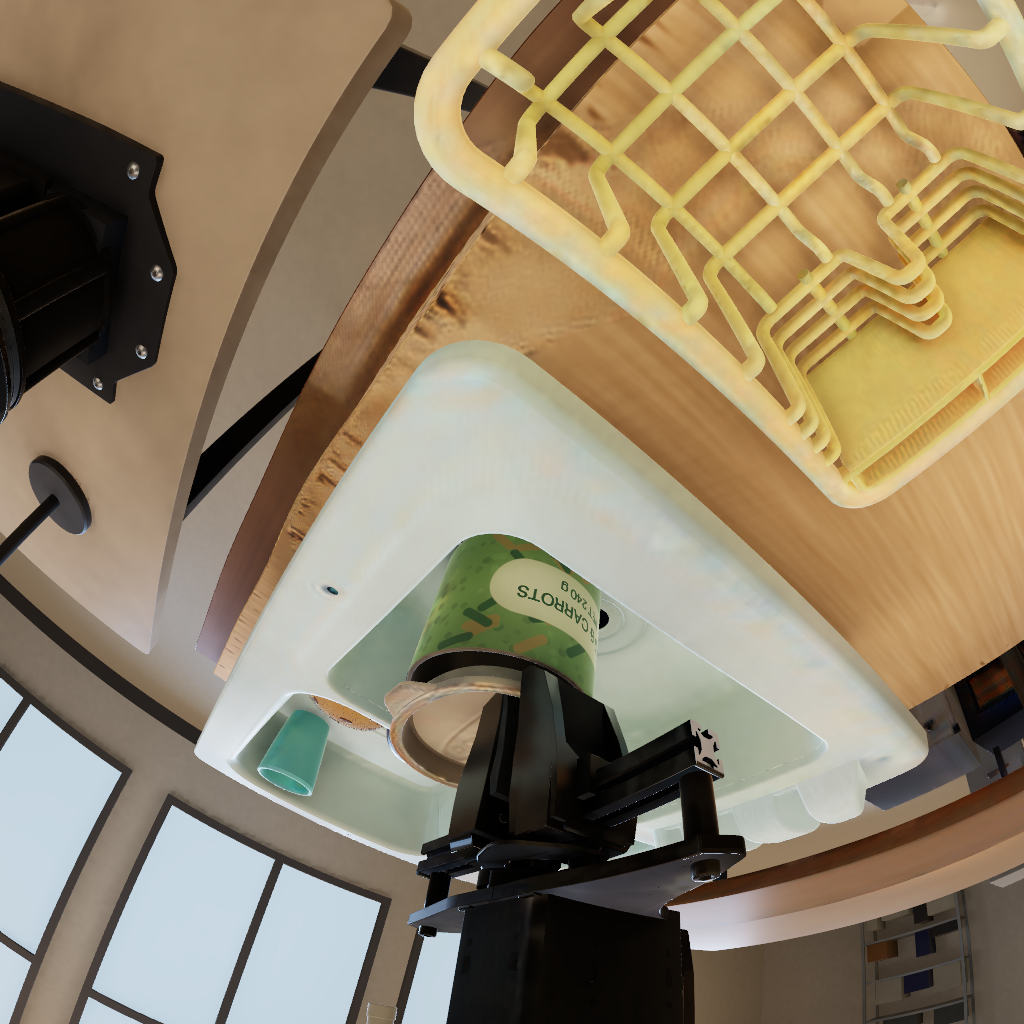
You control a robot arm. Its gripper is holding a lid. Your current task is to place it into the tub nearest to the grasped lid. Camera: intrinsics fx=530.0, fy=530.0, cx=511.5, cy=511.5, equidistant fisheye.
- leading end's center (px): x=491, y=723
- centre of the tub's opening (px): x=496, y=705
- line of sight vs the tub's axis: 59.9 degrees
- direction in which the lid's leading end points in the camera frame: [0.07, -0.52, 0.85]
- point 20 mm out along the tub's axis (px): x=484, y=757
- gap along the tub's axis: 0.7 cm
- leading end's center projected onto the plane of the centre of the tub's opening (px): x=495, y=705
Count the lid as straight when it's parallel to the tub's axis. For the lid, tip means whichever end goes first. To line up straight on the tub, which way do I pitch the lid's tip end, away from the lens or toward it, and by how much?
Toward the lens, 7.4°
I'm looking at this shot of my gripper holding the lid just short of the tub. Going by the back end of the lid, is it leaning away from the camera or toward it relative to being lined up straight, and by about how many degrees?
Toward the camera, 7.4°
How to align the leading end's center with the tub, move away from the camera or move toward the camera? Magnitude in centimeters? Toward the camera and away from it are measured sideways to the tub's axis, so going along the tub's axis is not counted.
0.0 cm
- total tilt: 8.8 degrees
